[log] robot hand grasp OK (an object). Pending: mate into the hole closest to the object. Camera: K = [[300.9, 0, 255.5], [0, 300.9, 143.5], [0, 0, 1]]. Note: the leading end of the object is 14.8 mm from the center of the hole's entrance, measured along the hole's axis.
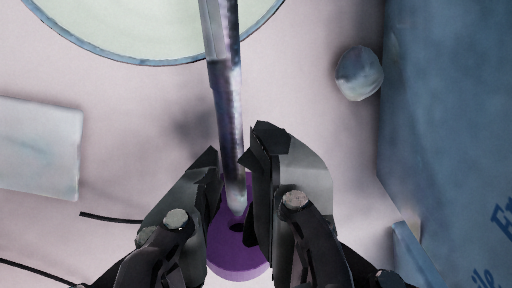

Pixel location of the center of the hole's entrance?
[239, 223]
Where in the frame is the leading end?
[238, 214]
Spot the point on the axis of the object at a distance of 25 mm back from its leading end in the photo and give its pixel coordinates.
[235, 186]
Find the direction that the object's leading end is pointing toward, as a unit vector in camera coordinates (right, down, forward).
[0.02, 0.73, 0.68]
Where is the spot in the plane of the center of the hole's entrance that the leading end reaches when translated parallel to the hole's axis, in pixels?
[238, 223]
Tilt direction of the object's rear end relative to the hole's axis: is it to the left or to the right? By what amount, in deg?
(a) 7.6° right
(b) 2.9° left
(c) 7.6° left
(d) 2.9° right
b
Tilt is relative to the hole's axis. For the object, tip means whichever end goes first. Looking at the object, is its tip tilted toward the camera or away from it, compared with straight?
toward
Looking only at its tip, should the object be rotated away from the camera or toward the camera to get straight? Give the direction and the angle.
Away from the camera, 13.4°
